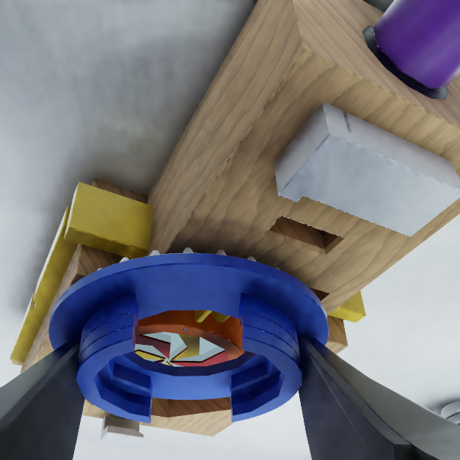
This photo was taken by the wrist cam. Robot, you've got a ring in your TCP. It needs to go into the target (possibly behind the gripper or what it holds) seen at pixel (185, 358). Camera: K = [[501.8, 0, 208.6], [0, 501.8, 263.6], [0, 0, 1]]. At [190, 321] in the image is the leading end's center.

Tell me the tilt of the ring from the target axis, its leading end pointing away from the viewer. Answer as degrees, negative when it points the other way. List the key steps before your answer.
If it were straight, the ring would be seen about 59° from end-on
It's seen about 59° from end-on
Its back end leans 59 - 59 = 0°
So: 0
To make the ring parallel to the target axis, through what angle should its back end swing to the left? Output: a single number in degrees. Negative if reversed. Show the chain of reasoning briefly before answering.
Leading end at [190, 321]
20 mm back along its center line: [189, 384]
If it were straight, that would be at [188, 384]
The difference has a component of 1.1 px to the right
At about 3.6 px/mm, that's 1.1 / 3.6 = 0.3 mm
Its back end leans asin(0.3 / 20) = 1° that way, so its leading end points to the left
So: 1
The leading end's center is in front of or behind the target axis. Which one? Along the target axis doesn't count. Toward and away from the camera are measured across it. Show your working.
Leading end at [190, 321], target at [185, 358]
Gap along the axis ≈ 1.4 mm
Pushed straight in, it lands at [190, 317]
Its miss has a component of 40.5 px toward the viewer
Scale that way ≈ 1.5 px/mm
Offset = 40.5 / 1.5 = 27.0 mm
So: in front
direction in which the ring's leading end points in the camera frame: [-0.02, -0.80, 0.61]
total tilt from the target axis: 1 degree
